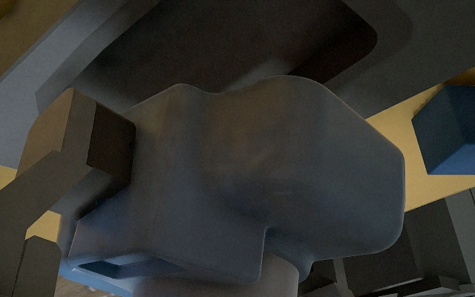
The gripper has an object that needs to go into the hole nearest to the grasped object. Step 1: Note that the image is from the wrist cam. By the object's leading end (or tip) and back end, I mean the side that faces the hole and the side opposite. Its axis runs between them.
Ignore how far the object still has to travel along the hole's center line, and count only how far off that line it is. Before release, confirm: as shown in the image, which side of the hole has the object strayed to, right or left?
Right

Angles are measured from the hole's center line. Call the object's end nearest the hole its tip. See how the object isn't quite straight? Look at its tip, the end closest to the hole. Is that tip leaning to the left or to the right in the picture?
Right

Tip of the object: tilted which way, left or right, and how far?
14.0° to the right
